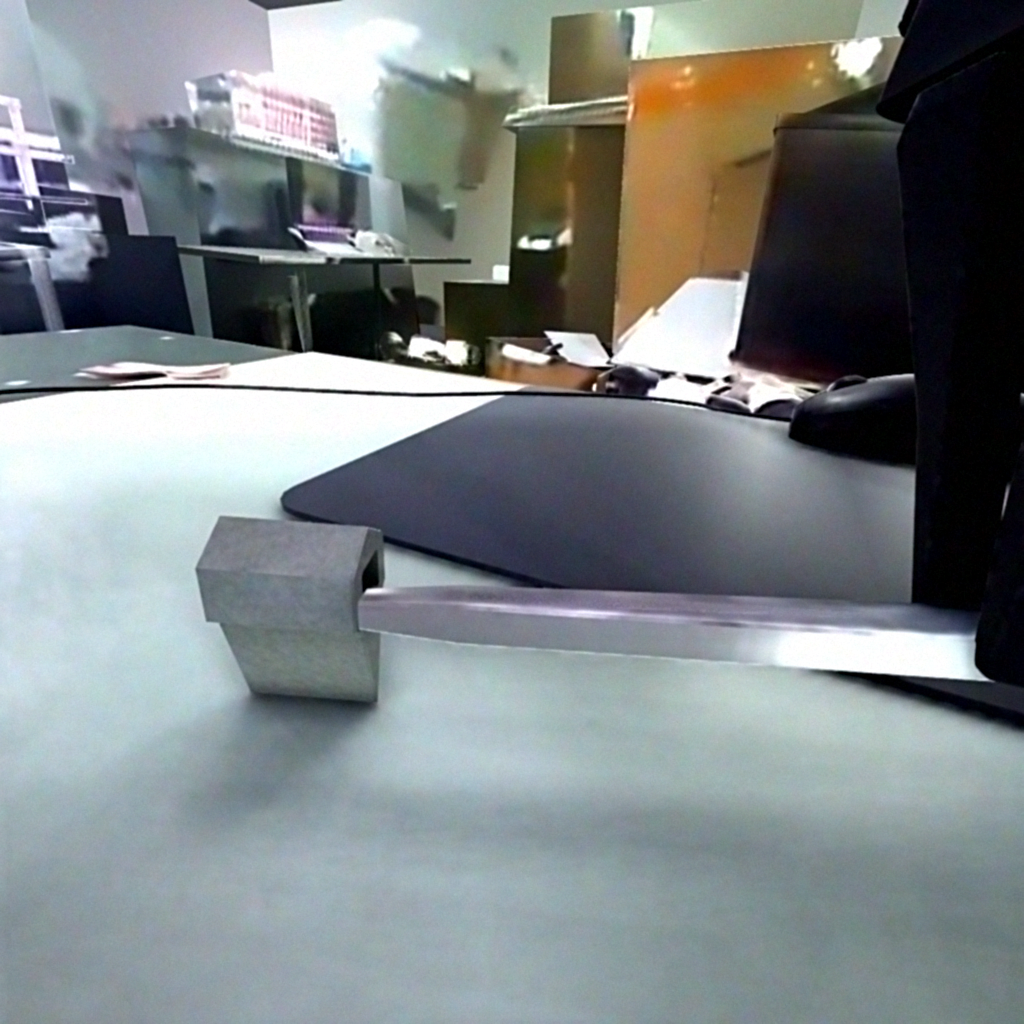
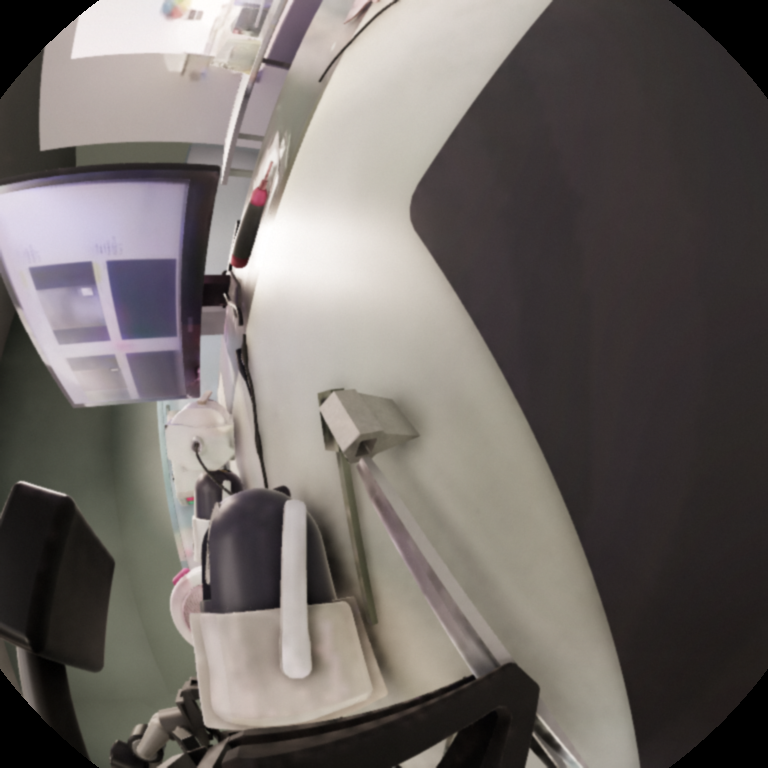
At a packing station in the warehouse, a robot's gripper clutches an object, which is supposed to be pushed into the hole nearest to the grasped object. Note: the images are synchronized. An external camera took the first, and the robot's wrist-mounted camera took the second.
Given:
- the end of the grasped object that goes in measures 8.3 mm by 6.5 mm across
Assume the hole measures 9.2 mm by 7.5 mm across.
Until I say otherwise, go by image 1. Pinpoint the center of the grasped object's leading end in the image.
(363, 608)
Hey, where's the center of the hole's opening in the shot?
(370, 579)
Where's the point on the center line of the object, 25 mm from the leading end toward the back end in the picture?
(520, 616)
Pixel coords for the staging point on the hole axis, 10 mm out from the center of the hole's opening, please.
(428, 583)
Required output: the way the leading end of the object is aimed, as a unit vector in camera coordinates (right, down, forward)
[-1.00, -0.05, 0.03]
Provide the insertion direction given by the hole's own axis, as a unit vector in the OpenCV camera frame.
[-1.00, -0.07, 0.02]
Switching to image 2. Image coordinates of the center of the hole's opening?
(366, 447)
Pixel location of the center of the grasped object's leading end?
(363, 462)
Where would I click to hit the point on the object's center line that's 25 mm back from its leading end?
(393, 512)
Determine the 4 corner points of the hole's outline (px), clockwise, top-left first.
(360, 441), (377, 437), (371, 453), (354, 457)
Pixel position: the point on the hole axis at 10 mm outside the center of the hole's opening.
(378, 467)
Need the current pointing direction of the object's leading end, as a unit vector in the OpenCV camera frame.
[-0.46, -0.61, 0.64]
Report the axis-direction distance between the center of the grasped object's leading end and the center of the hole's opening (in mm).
0.9 mm
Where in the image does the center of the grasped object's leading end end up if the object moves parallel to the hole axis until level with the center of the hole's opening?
(362, 460)
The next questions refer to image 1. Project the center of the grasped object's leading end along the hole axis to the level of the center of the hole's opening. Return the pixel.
(357, 608)
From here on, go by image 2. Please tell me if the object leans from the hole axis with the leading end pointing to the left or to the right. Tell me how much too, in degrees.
Right, 1 degree
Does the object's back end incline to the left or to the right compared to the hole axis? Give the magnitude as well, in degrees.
Left, 1 degree
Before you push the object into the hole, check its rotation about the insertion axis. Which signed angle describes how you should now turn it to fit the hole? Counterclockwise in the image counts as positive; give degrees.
+9°
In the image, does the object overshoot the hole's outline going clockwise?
Yes.
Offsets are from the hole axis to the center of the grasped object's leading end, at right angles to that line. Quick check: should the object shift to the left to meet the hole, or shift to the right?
It should shift to the right.
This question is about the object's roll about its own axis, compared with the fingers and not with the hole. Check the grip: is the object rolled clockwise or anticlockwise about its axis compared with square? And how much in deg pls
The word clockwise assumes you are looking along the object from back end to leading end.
Clockwise, 7 degrees
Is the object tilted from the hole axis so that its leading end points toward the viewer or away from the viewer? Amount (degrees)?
Away, 1 degree
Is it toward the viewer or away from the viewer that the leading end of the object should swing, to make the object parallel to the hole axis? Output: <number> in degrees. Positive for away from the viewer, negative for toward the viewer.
-1
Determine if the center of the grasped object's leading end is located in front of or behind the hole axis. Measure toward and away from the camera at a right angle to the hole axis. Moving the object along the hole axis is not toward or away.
Behind
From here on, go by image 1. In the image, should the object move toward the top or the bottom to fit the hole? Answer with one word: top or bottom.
top
